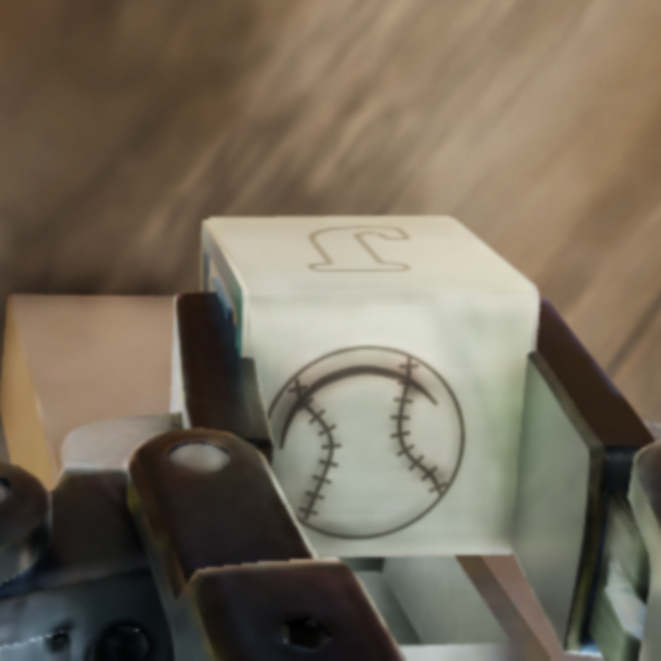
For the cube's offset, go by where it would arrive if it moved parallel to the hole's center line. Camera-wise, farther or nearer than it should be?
Farther
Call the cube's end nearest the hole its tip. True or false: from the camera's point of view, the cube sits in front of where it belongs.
False
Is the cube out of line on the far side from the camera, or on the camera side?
On the far side from the camera, 4 mm.
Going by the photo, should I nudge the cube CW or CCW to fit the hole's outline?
Nudge it 6° CCW.
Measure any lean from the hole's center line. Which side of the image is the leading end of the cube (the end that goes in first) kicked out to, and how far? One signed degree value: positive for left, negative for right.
-6°
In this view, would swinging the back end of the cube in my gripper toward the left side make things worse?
Yes
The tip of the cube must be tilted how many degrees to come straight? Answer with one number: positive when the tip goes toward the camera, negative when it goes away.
-6°
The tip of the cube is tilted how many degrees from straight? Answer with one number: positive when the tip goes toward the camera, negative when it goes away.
+6°
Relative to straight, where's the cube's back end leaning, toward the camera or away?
It's leaning away from the camera.
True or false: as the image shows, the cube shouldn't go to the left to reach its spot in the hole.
False
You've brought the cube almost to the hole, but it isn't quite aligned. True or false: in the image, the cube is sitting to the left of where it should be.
False
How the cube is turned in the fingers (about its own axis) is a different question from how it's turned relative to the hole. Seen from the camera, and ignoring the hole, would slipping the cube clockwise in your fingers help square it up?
Yes
